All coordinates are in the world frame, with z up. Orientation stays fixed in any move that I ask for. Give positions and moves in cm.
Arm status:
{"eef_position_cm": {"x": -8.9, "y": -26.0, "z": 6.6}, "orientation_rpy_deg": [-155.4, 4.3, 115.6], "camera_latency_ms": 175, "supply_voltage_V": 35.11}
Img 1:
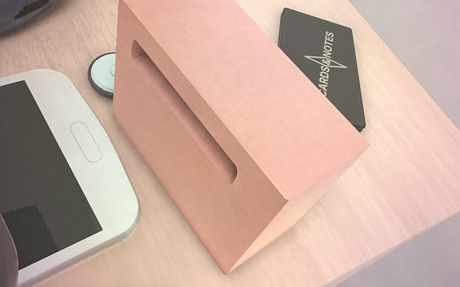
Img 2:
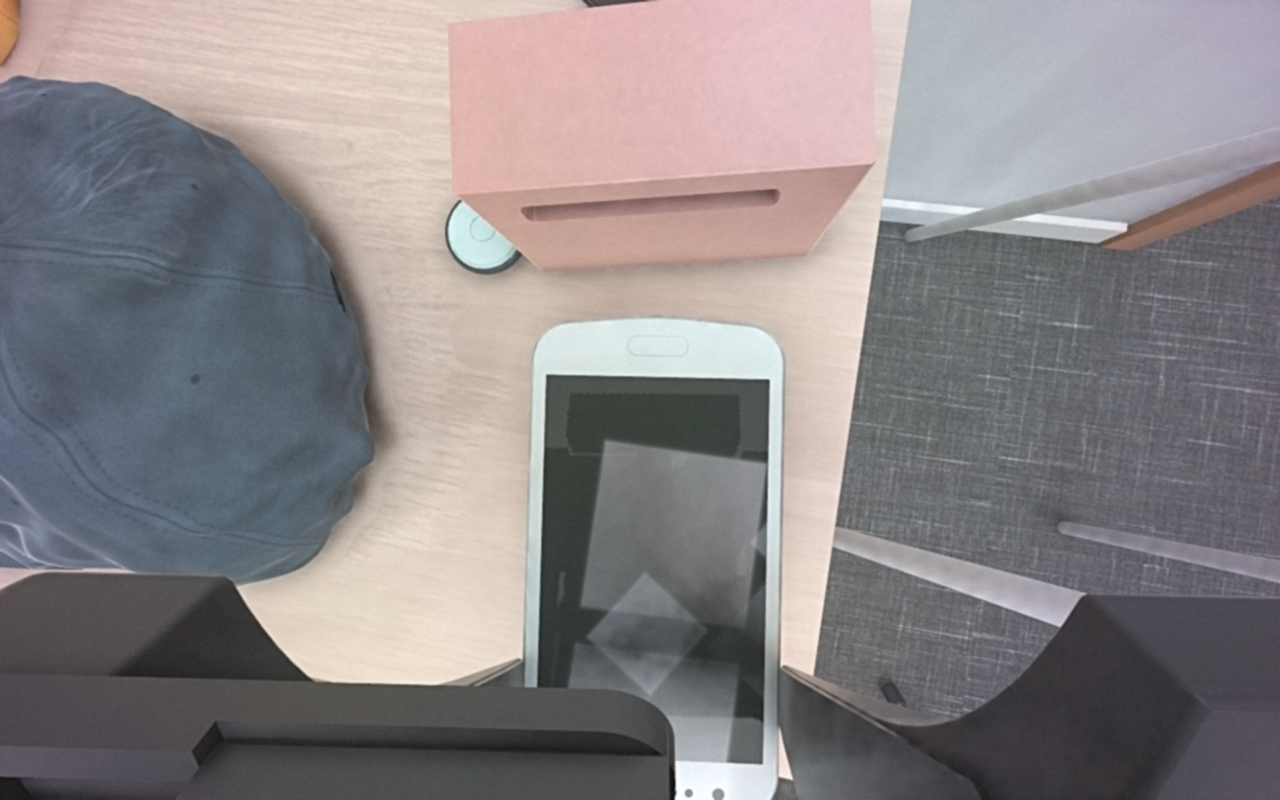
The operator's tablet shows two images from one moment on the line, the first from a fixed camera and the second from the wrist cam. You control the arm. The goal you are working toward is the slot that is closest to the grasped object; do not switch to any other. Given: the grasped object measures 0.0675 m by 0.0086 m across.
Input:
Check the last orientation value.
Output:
[-155.4, 4.3, 115.6]

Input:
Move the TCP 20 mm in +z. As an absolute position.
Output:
{"x": -8.9, "y": -26.0, "z": 8.6}
